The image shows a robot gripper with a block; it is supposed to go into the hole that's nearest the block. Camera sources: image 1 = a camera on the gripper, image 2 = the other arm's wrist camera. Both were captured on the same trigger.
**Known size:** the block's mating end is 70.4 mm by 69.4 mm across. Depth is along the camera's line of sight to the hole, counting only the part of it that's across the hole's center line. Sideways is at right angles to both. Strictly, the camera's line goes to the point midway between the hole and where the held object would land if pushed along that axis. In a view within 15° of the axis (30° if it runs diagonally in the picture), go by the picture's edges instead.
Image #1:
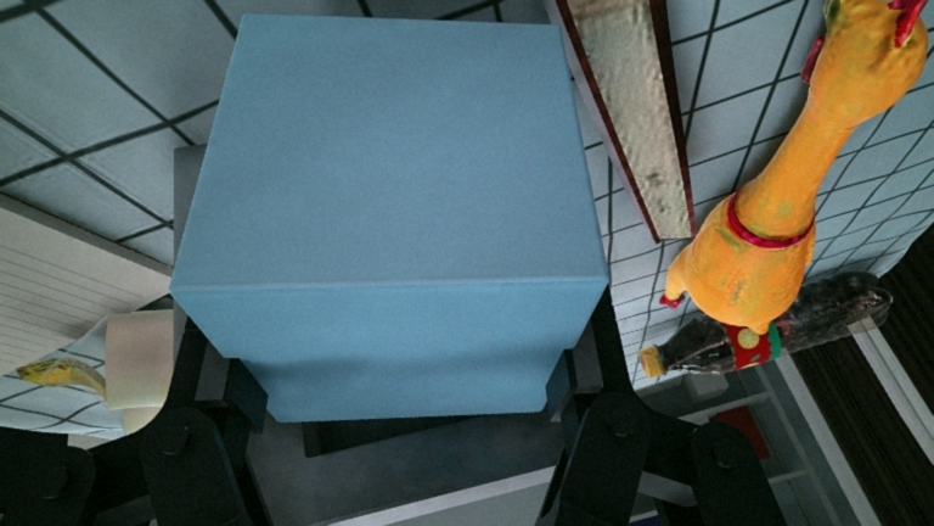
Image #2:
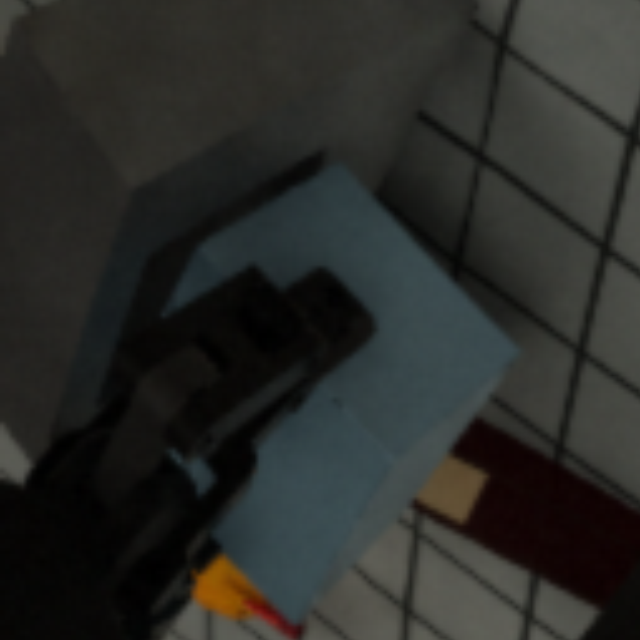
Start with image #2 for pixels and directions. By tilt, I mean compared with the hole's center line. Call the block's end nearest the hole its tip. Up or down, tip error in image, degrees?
Down 3.1°
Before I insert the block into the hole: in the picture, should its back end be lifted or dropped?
Dropped
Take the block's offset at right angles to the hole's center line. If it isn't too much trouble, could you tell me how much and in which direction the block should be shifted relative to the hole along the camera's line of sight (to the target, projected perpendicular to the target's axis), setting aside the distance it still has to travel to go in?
1 mm toward the camera
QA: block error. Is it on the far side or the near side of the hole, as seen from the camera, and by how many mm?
Far side, 1 mm
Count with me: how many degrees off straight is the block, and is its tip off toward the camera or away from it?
2.9 degrees, toward the camera.
